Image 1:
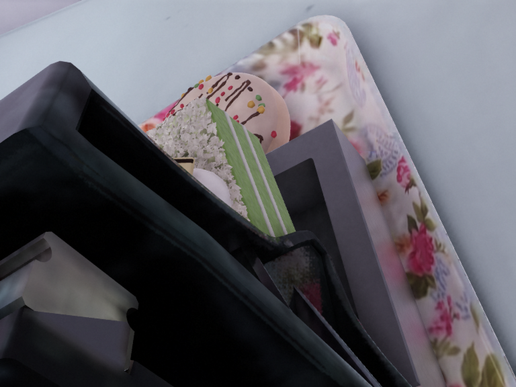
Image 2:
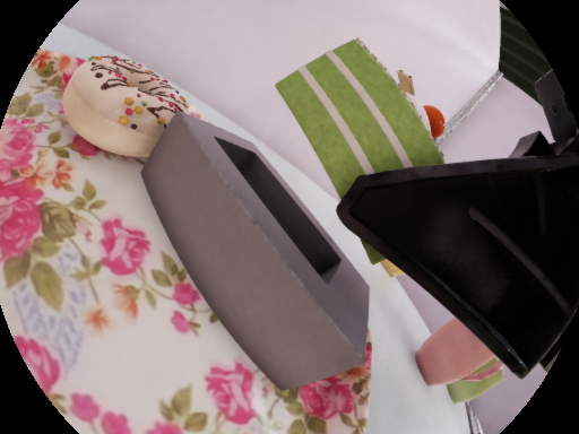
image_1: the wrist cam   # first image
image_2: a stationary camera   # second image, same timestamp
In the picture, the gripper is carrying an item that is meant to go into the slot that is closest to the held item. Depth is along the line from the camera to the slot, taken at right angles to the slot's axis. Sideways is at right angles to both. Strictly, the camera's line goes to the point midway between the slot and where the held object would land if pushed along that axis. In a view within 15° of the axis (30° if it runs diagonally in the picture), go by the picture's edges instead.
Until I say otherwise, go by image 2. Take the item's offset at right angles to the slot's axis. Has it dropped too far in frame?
Yes
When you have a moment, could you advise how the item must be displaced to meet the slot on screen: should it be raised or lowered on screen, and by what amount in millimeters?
Raised, 3.5 mm
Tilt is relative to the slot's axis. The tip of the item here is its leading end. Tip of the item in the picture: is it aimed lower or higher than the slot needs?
higher
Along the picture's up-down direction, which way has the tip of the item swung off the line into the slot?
Upward
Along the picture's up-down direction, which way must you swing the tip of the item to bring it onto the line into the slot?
Downward
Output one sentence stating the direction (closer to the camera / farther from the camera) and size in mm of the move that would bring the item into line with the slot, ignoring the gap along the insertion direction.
Move it 4.5 mm farther from the camera.
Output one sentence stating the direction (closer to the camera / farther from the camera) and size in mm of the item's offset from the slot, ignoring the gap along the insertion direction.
The item is 4.5 mm closer to the camera.
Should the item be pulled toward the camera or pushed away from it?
pushed
